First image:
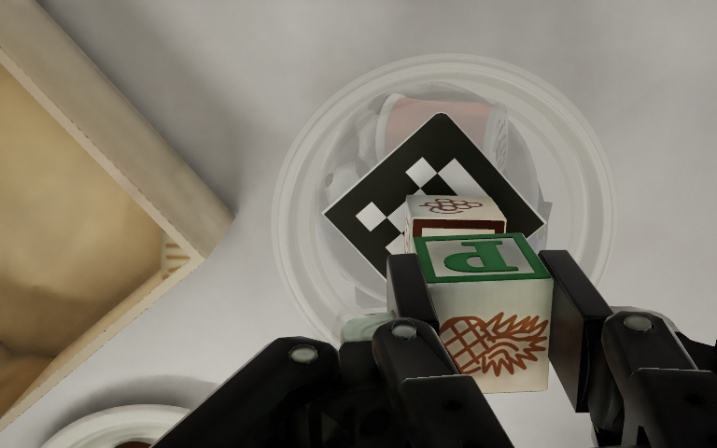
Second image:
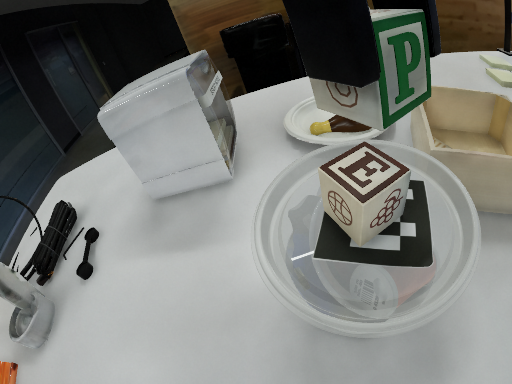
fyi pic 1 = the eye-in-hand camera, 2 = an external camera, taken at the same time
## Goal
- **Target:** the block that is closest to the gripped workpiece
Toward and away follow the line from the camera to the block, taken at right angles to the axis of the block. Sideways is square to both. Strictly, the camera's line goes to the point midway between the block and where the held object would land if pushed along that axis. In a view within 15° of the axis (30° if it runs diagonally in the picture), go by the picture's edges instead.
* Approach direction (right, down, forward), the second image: [0.29, 0.70, 0.66]
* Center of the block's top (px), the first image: x=456, y=263
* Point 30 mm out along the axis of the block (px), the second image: x=362, y=102
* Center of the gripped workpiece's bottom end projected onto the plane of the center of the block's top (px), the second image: x=374, y=171
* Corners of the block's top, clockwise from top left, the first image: x=410, y=216, x=507, y=218, x=500, y=308, x=406, y=306
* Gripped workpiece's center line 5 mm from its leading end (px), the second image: x=373, y=88
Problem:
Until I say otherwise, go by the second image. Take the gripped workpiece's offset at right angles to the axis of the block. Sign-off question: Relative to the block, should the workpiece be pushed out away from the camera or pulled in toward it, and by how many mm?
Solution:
Out away from the camera, 2 mm
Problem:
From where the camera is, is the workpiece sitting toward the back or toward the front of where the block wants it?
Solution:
front
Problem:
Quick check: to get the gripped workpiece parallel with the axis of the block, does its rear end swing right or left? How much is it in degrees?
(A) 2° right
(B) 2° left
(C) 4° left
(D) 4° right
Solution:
D
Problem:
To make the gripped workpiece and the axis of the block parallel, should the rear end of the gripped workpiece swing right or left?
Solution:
Right
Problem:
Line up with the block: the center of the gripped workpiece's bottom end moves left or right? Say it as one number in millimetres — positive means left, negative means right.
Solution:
+5
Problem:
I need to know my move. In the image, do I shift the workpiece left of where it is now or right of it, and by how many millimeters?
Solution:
Left of it, 5 mm
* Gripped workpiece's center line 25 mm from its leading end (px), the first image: x=483, y=330
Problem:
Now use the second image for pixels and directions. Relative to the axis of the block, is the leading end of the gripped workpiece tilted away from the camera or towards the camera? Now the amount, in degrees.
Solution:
Towards, 1°
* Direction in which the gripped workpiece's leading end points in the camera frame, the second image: [0.34, 0.71, 0.61]
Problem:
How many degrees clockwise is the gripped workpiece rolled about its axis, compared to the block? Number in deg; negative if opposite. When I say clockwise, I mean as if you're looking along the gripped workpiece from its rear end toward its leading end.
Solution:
-3
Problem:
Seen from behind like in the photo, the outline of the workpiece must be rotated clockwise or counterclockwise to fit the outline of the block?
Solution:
clockwise
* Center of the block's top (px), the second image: x=364, y=167
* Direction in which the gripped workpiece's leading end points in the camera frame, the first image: [-0.02, -0.34, 0.94]
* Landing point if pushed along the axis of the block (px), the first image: x=452, y=248
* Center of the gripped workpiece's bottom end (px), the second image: x=374, y=101
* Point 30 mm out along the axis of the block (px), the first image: x=469, y=300
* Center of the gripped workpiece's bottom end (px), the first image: x=465, y=285
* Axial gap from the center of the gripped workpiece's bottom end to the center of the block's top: 31 mm
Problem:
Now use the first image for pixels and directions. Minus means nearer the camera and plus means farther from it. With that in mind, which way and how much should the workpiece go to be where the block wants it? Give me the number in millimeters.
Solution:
+5 mm
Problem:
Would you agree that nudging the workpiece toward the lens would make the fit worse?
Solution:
Yes
